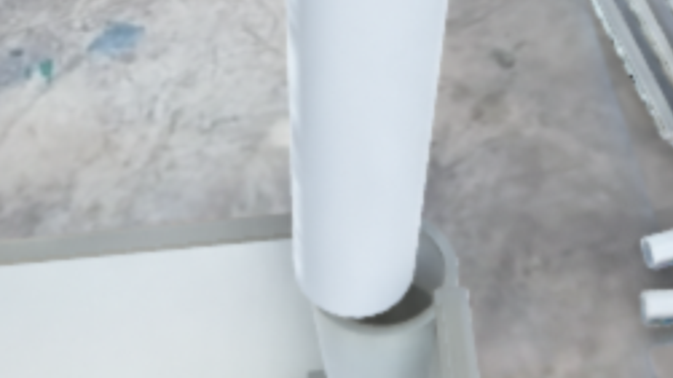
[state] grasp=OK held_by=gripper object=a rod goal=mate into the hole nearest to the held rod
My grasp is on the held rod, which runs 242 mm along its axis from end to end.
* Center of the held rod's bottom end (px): (354, 266)
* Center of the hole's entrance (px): (382, 270)
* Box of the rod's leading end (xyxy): [294, 216, 413, 318]
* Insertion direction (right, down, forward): [0.06, 0.56, 0.83]
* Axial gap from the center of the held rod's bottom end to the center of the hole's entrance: 0.0020 m
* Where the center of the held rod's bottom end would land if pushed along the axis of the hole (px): (355, 275)
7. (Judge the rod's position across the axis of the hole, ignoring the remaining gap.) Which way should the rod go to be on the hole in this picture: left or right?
right
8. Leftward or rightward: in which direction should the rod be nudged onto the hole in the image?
Rightward
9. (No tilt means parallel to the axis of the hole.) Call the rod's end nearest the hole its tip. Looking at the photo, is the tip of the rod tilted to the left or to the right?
To the left.
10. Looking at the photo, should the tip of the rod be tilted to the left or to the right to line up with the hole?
To the right.
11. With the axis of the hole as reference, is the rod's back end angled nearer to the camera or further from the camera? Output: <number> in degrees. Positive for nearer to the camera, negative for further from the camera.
1
